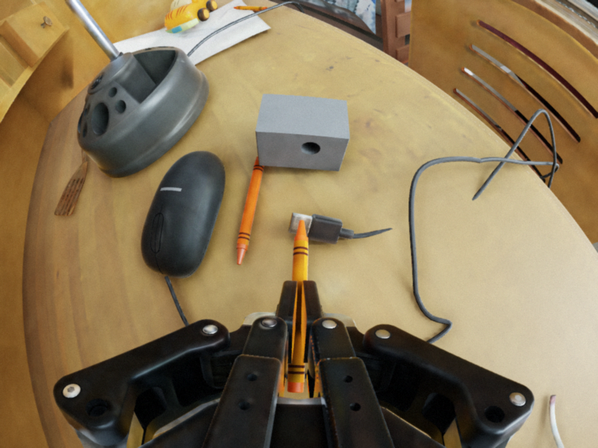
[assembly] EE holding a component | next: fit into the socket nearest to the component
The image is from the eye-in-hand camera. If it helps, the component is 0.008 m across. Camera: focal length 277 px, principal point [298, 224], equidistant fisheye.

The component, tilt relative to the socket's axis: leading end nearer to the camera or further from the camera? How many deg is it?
5 degrees further

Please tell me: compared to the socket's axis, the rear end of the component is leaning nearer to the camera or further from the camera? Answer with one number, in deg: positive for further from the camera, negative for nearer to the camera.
-5

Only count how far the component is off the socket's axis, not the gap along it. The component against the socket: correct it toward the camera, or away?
toward the camera

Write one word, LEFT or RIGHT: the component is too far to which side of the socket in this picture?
LEFT

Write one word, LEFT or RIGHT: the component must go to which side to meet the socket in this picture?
RIGHT

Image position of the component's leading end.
[301, 220]

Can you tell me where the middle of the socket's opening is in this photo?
[310, 148]

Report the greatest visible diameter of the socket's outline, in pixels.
20

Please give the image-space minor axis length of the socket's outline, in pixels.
12

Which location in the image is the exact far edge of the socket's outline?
[310, 154]

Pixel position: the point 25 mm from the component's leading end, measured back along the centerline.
[300, 262]

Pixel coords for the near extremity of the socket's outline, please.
[310, 142]

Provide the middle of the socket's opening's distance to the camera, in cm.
18.1 cm

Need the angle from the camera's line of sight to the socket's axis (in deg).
51

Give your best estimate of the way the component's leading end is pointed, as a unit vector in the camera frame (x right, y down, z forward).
[0.04, -0.88, 0.48]

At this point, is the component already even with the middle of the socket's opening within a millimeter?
no

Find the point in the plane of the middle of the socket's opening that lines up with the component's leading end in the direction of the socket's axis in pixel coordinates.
[305, 150]

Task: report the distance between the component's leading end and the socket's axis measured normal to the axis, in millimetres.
3.8
